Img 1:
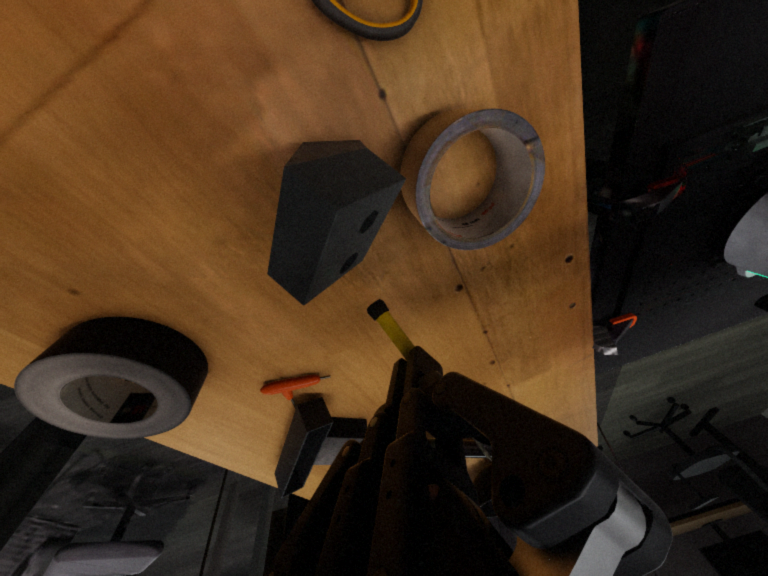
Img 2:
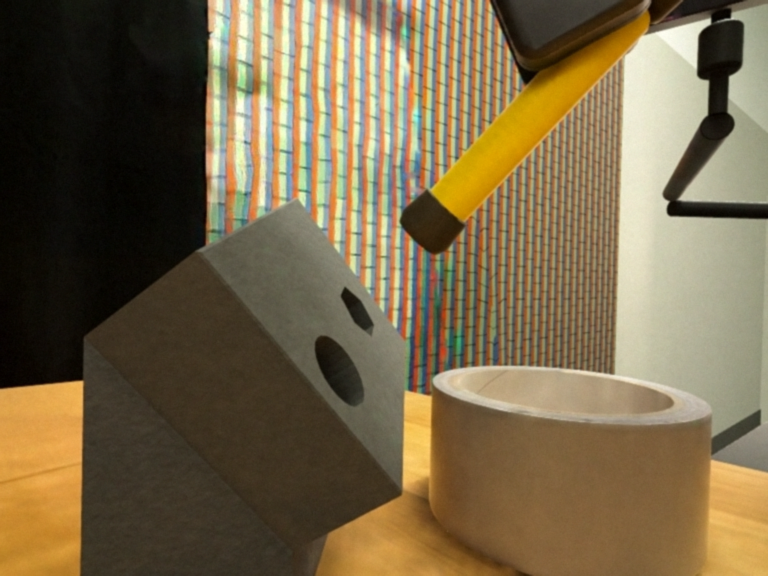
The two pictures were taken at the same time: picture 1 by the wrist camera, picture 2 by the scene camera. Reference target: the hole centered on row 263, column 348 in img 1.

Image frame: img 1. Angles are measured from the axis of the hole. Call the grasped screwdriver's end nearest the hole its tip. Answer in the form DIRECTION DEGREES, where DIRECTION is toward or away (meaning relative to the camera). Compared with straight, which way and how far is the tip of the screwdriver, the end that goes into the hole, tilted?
away 7.0
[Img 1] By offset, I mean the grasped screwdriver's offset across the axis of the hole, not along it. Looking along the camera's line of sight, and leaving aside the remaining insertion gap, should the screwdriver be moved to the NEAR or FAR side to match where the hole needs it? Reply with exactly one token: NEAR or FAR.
FAR
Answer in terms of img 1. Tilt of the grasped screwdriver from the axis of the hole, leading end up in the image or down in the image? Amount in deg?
up, 12.3°
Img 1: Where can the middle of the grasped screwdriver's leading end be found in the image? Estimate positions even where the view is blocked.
(373, 304)
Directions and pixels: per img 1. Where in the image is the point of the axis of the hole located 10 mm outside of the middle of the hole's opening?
(359, 272)
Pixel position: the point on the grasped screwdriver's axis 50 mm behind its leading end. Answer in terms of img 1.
(423, 370)
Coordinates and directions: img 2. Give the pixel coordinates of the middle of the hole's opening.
(340, 370)
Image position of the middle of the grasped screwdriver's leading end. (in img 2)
(418, 237)
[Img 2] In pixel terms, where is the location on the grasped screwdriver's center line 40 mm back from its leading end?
(566, 78)
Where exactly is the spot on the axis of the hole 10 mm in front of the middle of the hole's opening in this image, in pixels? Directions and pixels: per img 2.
(375, 348)
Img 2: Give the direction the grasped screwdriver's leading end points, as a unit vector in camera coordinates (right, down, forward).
[-0.65, 0.68, 0.33]
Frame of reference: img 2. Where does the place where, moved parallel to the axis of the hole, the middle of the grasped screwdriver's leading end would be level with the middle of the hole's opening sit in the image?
(300, 316)
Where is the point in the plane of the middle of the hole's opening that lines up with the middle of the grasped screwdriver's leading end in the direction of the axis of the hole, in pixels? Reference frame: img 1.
(335, 272)
